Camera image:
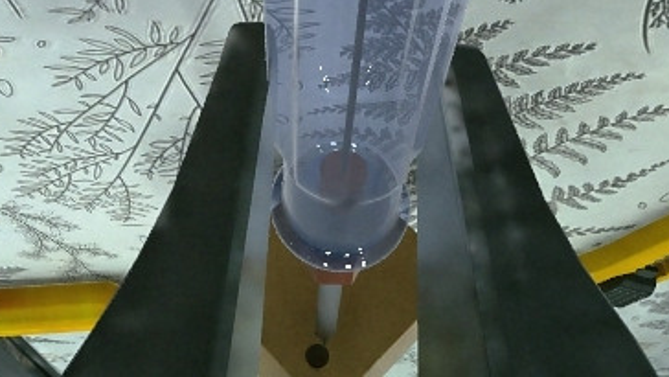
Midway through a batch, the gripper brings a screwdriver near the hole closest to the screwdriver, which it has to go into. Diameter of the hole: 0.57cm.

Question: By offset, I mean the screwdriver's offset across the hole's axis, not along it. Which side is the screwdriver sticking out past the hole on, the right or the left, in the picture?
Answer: right
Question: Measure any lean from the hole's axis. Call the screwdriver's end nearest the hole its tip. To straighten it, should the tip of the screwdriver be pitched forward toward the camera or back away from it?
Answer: The tip should be pitched forward toward the camera.
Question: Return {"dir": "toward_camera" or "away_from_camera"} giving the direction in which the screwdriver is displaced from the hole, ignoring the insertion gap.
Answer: {"dir": "away_from_camera"}
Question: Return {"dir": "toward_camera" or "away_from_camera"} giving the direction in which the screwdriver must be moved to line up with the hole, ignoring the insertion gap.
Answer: {"dir": "toward_camera"}
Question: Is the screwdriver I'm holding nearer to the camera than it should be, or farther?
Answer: It's farther than it should be.
